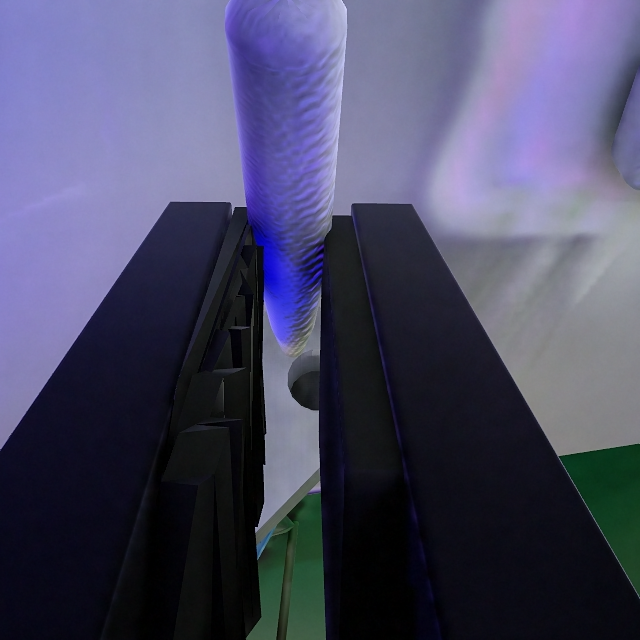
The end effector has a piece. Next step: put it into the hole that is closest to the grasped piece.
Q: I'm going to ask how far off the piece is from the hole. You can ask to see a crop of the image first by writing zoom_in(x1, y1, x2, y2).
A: zoom_in(200, 220, 400, 420)
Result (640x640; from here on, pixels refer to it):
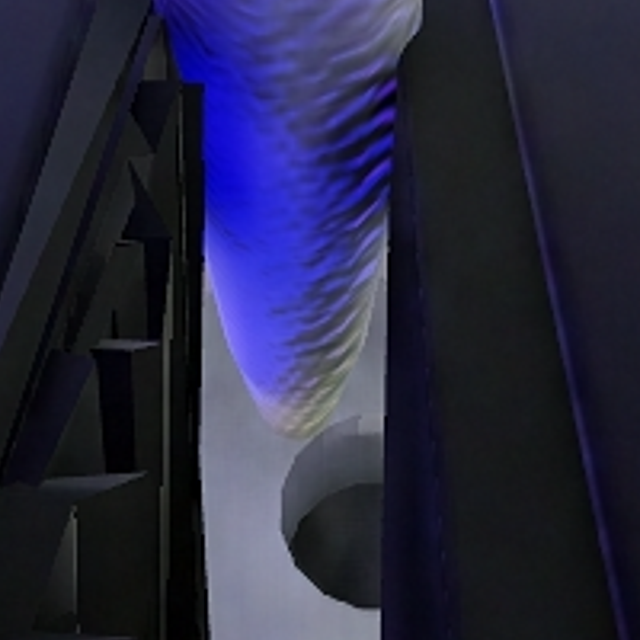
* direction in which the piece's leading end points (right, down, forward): [-0.03, 0.39, 0.92]

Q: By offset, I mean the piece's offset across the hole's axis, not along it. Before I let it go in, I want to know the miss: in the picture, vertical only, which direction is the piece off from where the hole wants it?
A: Up
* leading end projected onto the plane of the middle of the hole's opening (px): (298, 429)
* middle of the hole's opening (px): (380, 510)
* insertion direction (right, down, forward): [-0.02, 0.27, 0.96]
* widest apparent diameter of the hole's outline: 203 px
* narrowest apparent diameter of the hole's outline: 195 px
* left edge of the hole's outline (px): (278, 510)
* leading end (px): (297, 410)
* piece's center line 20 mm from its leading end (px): (295, 212)
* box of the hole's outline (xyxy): [280, 413, 479, 609]

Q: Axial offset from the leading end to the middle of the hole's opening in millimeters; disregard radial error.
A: Unclear from nearly end-on: probably 0 to 8 mm. A look from the side would help.

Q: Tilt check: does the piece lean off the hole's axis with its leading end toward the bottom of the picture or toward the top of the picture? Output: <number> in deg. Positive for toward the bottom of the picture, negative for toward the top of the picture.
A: +8
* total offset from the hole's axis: 5.3 mm
